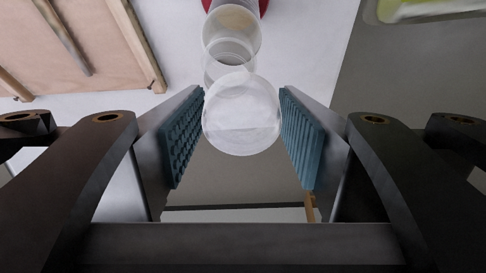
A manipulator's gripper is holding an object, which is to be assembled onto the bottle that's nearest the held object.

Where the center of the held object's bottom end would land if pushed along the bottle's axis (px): (243, 74)
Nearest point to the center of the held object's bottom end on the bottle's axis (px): (223, 111)
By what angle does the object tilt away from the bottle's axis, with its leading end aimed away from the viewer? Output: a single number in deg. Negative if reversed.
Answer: +14
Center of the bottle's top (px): (227, 78)
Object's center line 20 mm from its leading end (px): (241, 126)
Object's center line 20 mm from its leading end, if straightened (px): (241, 134)
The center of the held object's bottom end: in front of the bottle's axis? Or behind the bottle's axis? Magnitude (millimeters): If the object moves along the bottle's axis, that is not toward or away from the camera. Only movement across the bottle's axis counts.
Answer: In front, 3.9 mm
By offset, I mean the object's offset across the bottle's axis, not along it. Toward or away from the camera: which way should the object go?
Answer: Away from the camera
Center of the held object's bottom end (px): (242, 107)
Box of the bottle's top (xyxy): [203, 55, 251, 97]
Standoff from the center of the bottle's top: 33.4 mm
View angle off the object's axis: 28°
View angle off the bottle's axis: 34°
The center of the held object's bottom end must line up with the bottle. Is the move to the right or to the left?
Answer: Left
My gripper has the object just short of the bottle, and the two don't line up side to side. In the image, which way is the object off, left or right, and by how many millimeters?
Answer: Right, 10.3 mm
